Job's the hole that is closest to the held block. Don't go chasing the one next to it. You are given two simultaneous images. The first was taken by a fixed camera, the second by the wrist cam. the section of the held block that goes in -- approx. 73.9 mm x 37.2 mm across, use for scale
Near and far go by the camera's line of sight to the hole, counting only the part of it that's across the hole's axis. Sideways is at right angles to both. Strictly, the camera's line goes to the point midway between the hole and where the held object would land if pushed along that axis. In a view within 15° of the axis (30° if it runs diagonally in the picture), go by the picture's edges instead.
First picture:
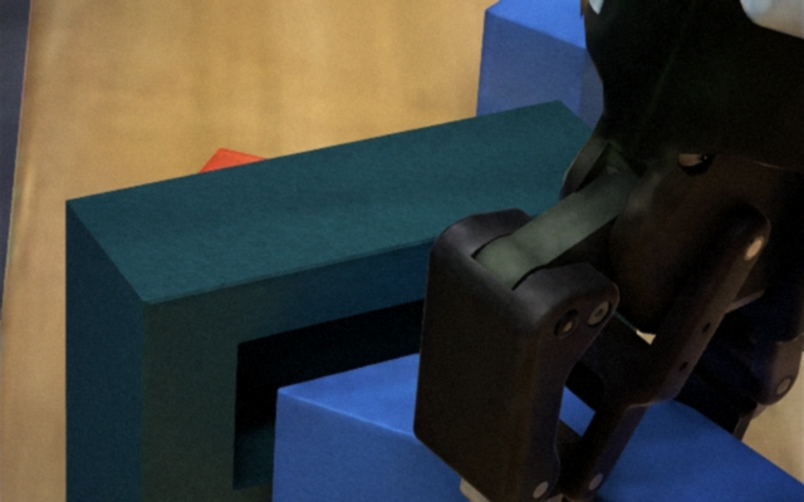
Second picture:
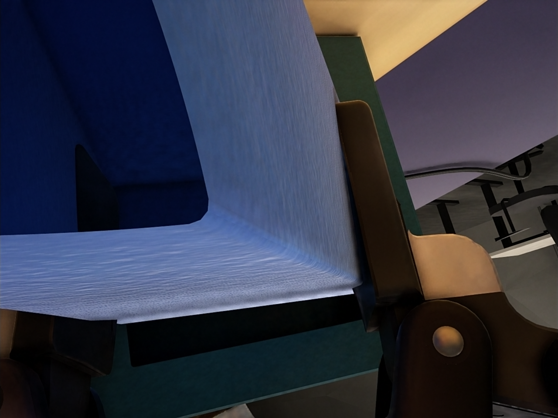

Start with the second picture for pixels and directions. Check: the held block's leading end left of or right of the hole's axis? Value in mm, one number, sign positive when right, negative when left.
-3.8

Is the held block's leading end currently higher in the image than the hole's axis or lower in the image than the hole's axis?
higher

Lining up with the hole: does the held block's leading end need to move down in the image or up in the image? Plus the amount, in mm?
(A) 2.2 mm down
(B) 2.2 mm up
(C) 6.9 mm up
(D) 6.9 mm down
D

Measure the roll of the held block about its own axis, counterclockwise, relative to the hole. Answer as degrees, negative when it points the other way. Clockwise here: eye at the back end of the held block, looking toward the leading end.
-3

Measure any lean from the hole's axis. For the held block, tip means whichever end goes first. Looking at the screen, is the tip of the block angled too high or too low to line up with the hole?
Too high

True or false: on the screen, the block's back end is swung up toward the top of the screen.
False

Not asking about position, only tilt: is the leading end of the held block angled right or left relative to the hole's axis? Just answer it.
right

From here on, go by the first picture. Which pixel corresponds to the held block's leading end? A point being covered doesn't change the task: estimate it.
(417, 425)

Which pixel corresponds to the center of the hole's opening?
(393, 379)

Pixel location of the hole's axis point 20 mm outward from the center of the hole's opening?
(435, 429)

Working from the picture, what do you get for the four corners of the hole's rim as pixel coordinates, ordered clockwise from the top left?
(237, 342), (551, 269), (535, 413), (232, 491)

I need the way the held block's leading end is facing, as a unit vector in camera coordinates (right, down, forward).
[-0.55, -0.39, 0.74]

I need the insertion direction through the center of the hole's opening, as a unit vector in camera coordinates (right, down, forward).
[-0.46, -0.50, 0.74]

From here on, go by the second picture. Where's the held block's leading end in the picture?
(251, 240)

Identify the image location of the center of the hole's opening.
(257, 271)

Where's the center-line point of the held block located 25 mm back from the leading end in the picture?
(266, 220)

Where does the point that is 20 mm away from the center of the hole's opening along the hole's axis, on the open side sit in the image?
(274, 253)

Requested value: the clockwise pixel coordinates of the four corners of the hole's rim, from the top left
(114, 224), (354, 196), (387, 314), (131, 368)

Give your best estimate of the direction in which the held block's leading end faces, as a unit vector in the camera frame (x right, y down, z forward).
[-0.20, 0.24, 0.95]

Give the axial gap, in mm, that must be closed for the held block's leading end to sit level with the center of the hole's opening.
8.2 mm

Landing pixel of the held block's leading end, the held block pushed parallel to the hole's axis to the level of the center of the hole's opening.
(245, 248)

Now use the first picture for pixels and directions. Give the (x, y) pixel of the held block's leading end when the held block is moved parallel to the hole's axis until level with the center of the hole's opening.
(399, 405)
